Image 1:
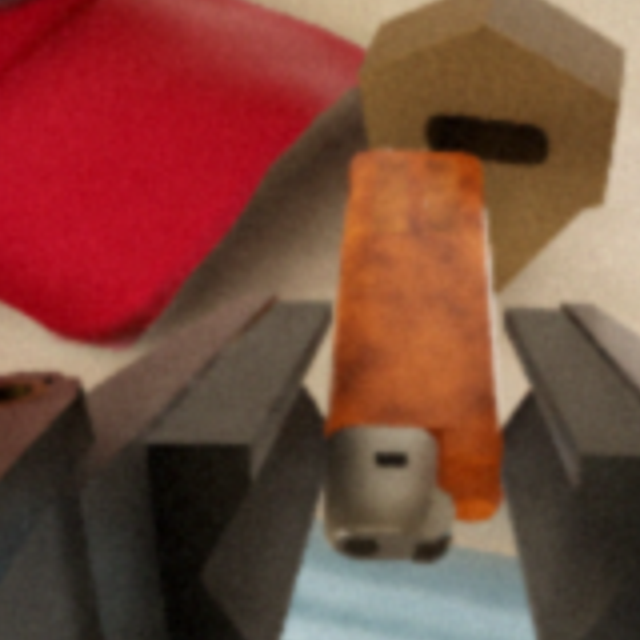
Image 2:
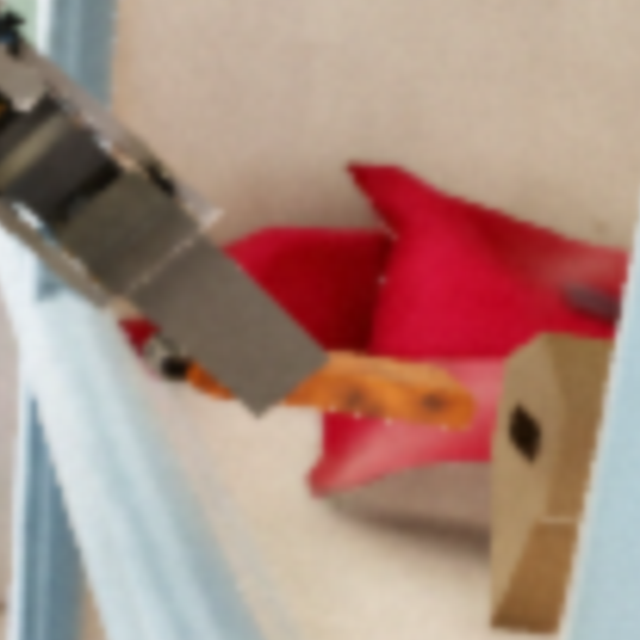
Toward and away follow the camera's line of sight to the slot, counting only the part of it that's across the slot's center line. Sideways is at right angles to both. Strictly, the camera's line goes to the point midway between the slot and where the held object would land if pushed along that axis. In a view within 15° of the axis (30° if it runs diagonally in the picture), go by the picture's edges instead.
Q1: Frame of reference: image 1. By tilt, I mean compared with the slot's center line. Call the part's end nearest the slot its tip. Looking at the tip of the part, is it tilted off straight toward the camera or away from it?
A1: Away
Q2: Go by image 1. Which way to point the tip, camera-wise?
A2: Toward the camera.
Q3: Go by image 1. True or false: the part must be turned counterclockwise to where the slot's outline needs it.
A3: True
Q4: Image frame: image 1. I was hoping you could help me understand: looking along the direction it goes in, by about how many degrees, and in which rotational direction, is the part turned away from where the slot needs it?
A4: 5° clockwise
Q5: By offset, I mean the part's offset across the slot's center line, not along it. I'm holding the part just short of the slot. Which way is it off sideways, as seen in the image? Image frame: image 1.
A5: Left.
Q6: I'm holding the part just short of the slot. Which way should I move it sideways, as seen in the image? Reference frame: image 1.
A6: Right.
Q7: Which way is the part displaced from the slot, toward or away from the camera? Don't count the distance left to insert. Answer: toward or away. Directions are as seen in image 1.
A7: toward
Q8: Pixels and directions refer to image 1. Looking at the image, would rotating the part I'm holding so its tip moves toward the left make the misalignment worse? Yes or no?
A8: Yes
